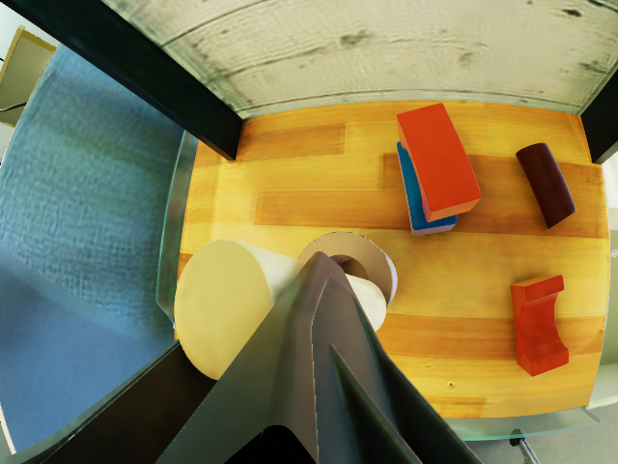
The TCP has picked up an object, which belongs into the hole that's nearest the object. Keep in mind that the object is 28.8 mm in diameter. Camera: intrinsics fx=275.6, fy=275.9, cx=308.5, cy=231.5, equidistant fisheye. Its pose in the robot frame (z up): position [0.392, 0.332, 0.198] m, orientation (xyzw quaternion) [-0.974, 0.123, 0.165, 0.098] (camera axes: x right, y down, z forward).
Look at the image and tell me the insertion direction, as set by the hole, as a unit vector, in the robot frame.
[0.00, 0.00, -1.00]
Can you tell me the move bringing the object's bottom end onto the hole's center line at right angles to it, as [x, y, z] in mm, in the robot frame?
[-7.0, 13.7, 0.0]
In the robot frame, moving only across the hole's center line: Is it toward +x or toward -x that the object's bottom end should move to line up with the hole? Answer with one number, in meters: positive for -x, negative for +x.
+0.0070
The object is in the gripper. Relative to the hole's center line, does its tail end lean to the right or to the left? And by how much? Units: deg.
left, 8 degrees
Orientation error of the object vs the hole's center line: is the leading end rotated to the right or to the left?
right
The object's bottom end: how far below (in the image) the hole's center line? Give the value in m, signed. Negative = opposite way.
+0.0118
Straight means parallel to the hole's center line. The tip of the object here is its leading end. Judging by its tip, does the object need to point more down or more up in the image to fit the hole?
up
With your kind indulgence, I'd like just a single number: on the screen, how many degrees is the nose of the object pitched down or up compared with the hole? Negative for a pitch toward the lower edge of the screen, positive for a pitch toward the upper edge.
-6°
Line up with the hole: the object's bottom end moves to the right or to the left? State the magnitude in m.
left, 0.0099 m
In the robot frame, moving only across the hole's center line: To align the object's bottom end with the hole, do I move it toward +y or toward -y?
+y
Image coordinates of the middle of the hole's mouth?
[339, 283]
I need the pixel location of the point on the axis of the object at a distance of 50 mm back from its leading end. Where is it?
[307, 310]
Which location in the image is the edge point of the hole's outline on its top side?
[339, 254]
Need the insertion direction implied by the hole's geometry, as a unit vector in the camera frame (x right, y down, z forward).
[0.35, 0.15, 0.93]
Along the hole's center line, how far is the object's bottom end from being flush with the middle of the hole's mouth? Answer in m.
Unclear when looking along the axis: roughly 0.0000 to 0.0090 m. A look from the side would help.
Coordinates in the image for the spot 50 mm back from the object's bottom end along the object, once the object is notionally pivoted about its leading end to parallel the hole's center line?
[327, 327]
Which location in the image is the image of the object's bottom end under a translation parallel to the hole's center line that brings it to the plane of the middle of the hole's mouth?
[359, 307]
